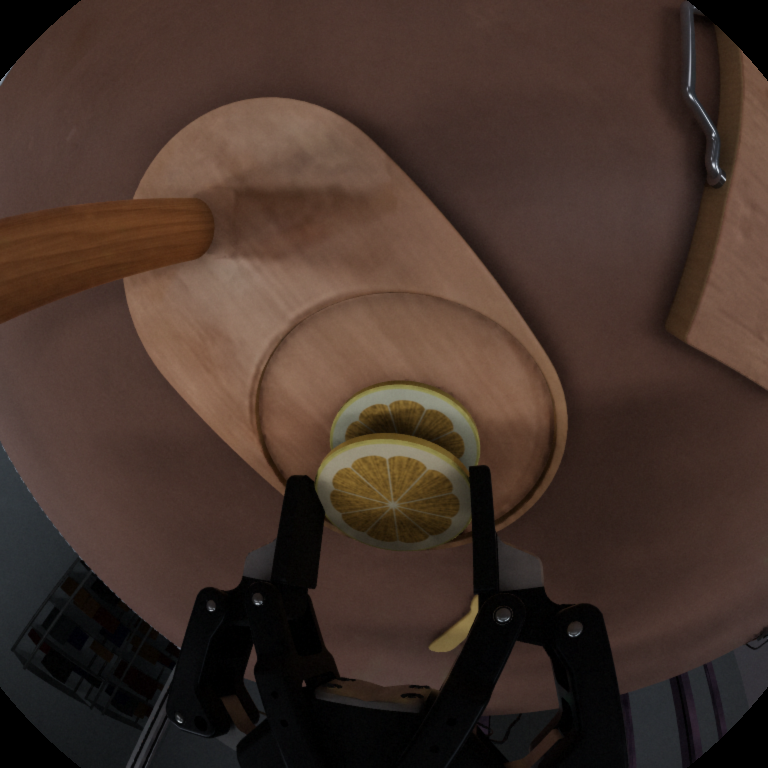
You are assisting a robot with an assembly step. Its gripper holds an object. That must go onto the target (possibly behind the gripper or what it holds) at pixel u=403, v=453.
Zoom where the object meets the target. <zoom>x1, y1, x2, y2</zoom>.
<zoom>230, 320, 520, 610</zoom>
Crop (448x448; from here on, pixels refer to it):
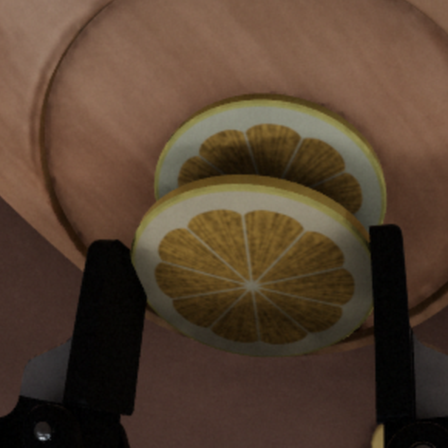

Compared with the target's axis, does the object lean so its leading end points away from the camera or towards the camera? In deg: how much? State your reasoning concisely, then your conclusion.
Leading end at [254, 273]
10 mm back along its center line: [248, 305]
If it were straight, that would be at [248, 305]
The difference has a component of 0.2 px away from the camera
At about 2.86 px/mm, that's 0.2 / 2.86 = 0.1 mm
Its back end leans asin(0.1 / 10) = 1° that way, so its leading end points towards the camera
So: Towards, 1°

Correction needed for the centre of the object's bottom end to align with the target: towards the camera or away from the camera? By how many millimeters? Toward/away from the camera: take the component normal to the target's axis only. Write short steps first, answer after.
Leading end at [254, 273], target at [267, 206]
Gap along the axis ≈ 14.6 mm
Pushed straight on, it lands at [262, 232]
Its miss has a component of 26.8 px away from the camera
Scale that way ≈ 3.02 px/mm
Offset = 26.8 / 3.02 = 8.9 mm
So: Towards, 8.9 mm

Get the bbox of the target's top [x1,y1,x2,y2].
[155, 102, 386, 286]

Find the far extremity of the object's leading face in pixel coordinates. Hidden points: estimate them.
[240, 342]

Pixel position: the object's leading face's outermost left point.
[135, 248]

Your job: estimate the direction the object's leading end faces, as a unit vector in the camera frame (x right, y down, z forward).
[0.16, -0.46, 0.88]

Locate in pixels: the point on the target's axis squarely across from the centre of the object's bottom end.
[260, 246]

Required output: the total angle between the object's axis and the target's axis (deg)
0°
